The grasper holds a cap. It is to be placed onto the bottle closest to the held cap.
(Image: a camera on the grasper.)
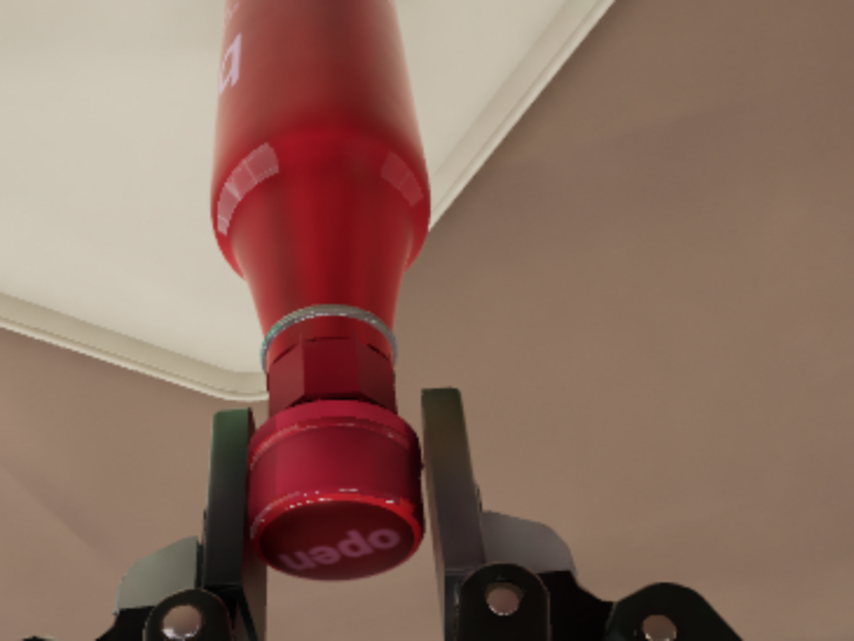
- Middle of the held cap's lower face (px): (334, 455)
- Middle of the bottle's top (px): (334, 434)
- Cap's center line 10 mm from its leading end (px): (335, 505)
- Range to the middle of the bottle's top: 15.2 cm
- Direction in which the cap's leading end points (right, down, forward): [-0.04, -0.80, 0.59]
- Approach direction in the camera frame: [-0.06, -0.80, 0.60]
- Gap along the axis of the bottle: 7.1 mm
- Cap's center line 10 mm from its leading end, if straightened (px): (337, 504)
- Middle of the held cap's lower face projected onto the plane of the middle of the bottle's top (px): (332, 423)
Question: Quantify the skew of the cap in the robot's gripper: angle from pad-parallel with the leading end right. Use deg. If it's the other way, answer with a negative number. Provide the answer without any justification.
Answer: 0
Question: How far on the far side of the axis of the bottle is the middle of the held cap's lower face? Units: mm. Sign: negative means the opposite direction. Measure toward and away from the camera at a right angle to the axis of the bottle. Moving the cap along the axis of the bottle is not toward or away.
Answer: -3.3
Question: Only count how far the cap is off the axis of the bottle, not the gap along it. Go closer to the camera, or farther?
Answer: Farther.
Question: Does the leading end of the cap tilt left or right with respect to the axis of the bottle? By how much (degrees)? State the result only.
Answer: Right, 1°
